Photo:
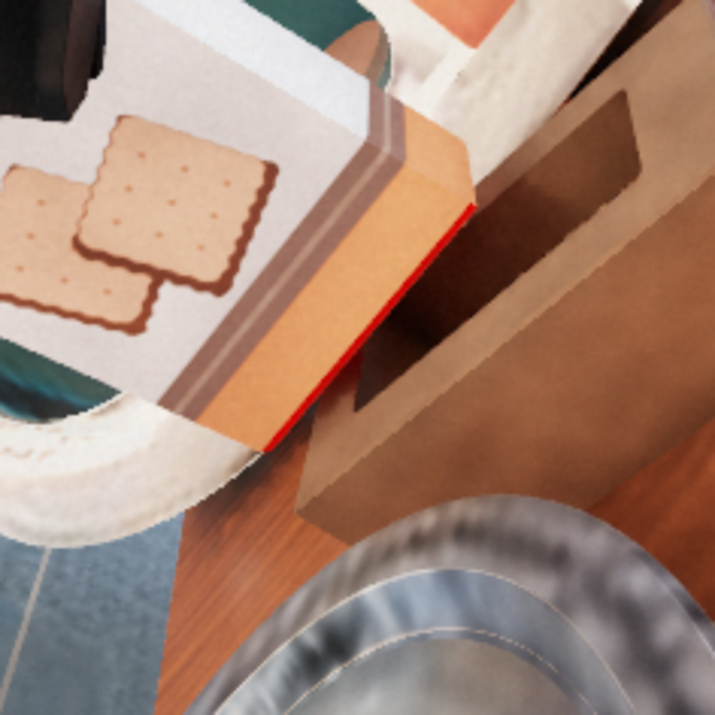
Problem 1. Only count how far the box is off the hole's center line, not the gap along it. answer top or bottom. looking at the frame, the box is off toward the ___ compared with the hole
bottom

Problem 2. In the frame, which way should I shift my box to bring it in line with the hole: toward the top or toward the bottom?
top

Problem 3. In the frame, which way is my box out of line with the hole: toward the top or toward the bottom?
bottom

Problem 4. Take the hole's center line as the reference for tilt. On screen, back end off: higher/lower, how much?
Lower, 6°

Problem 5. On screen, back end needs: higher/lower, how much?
Higher, 6°

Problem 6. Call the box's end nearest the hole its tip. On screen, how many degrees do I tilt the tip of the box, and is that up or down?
6°, down

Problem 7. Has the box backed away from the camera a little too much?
Yes

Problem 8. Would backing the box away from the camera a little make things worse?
Yes

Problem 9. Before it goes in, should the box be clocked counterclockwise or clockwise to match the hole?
clockwise

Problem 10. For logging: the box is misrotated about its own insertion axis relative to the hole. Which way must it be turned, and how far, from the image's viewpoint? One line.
clockwise 7 degrees

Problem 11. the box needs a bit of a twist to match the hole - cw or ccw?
cw
